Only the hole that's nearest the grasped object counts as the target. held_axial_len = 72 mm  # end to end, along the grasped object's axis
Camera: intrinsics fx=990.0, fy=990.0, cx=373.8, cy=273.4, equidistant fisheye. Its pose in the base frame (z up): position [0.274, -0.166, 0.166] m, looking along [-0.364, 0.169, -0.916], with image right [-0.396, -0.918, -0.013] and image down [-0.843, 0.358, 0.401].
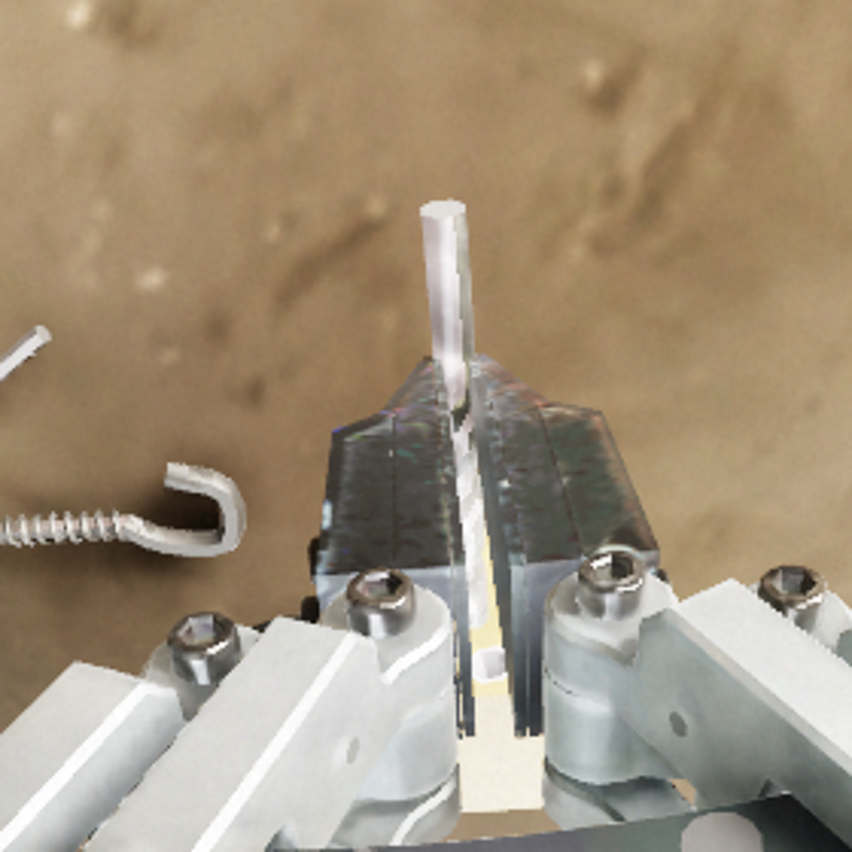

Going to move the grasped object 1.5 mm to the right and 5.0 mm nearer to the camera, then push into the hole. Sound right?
No. That move goes the wrong way. Tilt the grasped object's tail end 6° to the left and 3° further from the camera, pivoting on its leading end. Move the grasped object 1.5 mm to the right and 5.0 mm further from the camera. Then push it straight in.
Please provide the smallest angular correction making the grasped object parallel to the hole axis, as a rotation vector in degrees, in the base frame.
[1, 3, 6]
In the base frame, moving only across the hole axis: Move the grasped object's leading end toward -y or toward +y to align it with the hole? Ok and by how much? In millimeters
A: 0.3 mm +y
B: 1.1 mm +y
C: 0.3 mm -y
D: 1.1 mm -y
D
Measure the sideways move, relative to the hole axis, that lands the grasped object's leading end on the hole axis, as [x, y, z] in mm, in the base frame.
[-0.2, -1.1, -5.1]
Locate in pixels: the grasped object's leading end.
[471, 616]
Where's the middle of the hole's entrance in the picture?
[490, 664]
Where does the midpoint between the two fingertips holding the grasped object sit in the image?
[454, 368]
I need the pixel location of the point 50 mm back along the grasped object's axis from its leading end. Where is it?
[454, 358]
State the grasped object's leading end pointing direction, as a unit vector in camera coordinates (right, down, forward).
[0.10, 0.89, 0.44]
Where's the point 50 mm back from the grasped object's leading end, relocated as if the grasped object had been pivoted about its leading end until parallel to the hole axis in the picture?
[413, 356]
